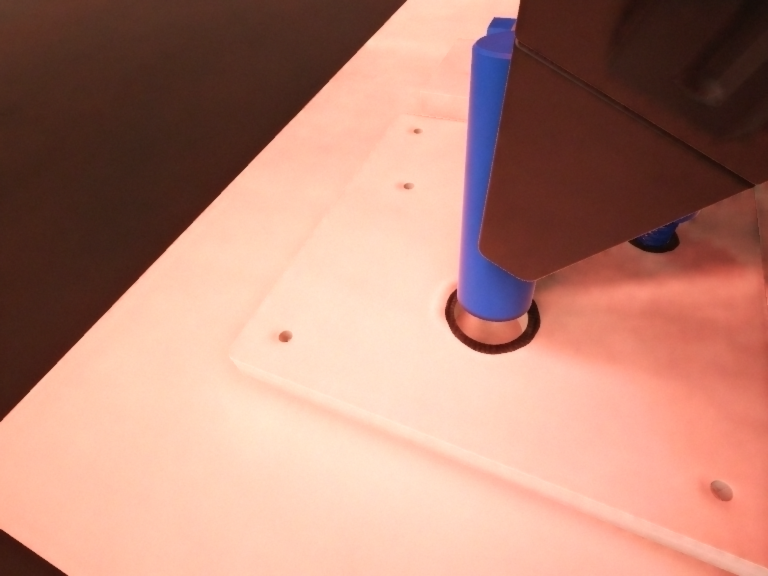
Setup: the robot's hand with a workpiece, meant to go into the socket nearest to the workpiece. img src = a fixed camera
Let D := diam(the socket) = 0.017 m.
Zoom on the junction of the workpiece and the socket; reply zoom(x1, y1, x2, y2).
zoom(430, 230, 580, 380)
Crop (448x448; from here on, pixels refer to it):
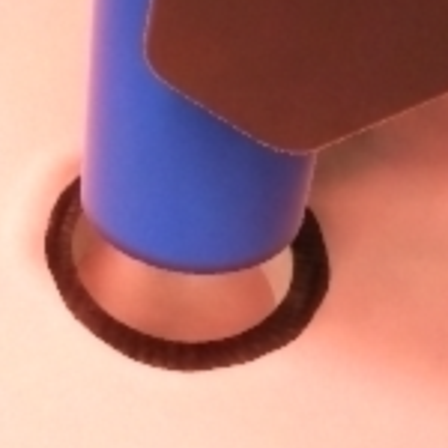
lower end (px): (189, 201)
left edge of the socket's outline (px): (73, 227)
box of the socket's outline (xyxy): [71, 163, 293, 341]
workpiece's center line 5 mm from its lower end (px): (197, 149)
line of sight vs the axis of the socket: 35°
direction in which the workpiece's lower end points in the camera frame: [0.07, 0.75, 0.66]
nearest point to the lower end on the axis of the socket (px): (194, 180)
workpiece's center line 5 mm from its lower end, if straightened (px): (197, 158)
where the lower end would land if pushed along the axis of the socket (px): (177, 268)
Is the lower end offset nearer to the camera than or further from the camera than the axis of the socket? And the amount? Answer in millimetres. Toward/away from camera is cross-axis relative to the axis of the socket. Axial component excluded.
2.0 mm nearer
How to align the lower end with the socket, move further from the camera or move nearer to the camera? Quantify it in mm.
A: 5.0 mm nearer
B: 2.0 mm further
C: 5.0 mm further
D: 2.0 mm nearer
B
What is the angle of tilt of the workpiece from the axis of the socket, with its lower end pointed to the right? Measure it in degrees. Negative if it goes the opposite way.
2
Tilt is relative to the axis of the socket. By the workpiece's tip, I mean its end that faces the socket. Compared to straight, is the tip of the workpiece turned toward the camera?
Yes
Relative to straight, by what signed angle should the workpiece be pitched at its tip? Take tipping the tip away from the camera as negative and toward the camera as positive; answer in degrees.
-10°
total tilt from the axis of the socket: 11°
